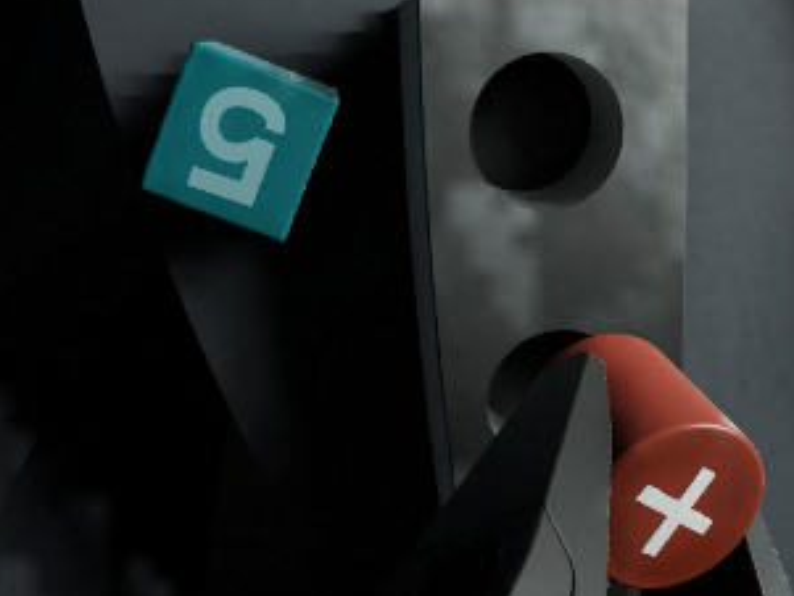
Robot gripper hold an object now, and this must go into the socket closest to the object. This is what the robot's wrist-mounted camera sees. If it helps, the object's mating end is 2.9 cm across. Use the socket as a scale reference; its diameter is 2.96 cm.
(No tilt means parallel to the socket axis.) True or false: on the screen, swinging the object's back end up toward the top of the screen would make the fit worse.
False
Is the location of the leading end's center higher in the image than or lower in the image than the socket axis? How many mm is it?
9.2 mm higher
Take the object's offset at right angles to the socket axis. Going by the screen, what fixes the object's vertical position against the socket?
Bring it lower
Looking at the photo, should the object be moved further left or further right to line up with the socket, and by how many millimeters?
Further left, 0.9 mm
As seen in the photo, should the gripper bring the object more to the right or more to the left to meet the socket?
It should bring it more to the left.
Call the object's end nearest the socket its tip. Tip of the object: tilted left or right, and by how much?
Left by 2°
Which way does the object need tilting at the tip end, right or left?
Right
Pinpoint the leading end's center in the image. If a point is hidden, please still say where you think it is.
(600, 408)
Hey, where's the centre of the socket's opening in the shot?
(557, 398)
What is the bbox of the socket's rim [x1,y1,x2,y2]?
[486, 329, 625, 461]
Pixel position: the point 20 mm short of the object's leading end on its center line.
(648, 468)
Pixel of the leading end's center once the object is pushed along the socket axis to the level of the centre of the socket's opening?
(560, 356)
